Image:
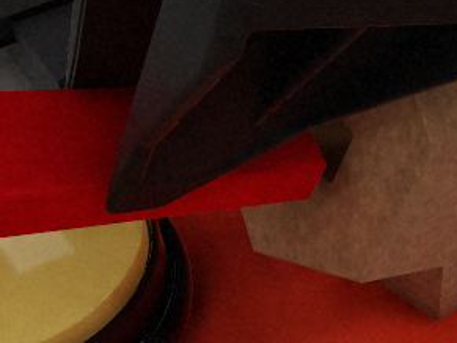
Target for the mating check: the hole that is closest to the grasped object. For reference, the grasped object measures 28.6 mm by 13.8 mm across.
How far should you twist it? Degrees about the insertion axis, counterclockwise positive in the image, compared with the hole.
+11
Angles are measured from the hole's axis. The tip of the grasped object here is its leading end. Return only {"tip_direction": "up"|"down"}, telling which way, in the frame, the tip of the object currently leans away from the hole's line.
{"tip_direction": "up"}
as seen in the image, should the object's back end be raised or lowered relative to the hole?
it should be raised.
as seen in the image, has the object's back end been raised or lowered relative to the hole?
it's been lowered.
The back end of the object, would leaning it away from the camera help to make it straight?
No
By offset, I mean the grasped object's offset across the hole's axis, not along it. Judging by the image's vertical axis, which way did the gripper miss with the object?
Down
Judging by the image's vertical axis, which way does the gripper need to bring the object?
Up
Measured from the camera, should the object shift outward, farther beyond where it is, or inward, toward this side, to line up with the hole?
Outward
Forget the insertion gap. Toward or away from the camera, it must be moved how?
Away from the camera
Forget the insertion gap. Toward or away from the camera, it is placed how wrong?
Too much toward the camera
